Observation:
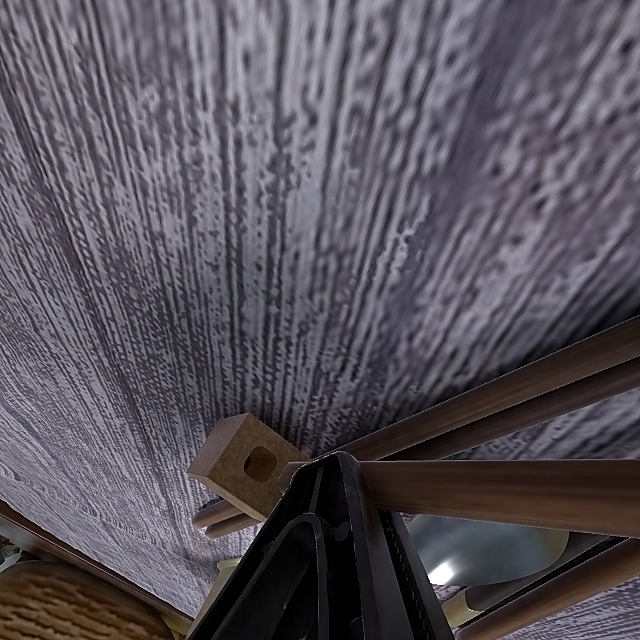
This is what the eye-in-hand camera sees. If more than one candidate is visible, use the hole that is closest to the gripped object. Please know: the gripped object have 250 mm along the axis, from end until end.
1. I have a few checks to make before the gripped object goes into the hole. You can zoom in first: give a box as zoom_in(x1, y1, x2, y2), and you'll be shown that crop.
zoom_in(220, 430, 330, 540)
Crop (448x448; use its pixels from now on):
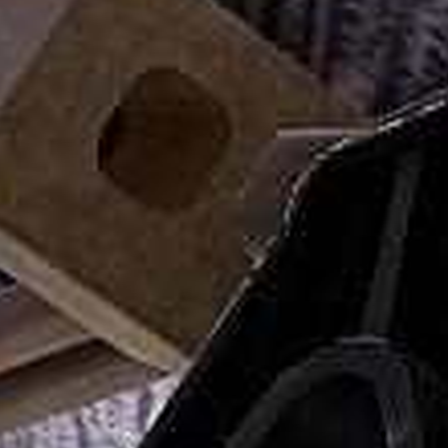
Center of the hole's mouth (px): (166, 140)
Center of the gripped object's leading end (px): (287, 207)
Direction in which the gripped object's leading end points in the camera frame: [-0.66, 0.27, 0.71]
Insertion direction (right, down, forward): [-0.49, 0.28, 0.82]
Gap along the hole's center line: 21 mm
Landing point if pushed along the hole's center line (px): (154, 187)
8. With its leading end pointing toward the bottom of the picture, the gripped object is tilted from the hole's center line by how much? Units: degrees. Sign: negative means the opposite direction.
3
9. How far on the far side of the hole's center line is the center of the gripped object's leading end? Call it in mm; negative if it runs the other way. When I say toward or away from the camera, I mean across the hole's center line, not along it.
0
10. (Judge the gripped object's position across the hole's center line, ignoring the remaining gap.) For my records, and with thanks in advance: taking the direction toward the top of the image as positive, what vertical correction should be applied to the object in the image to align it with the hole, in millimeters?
+3 mm
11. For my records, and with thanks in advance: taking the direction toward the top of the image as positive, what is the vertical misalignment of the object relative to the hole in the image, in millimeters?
-3 mm
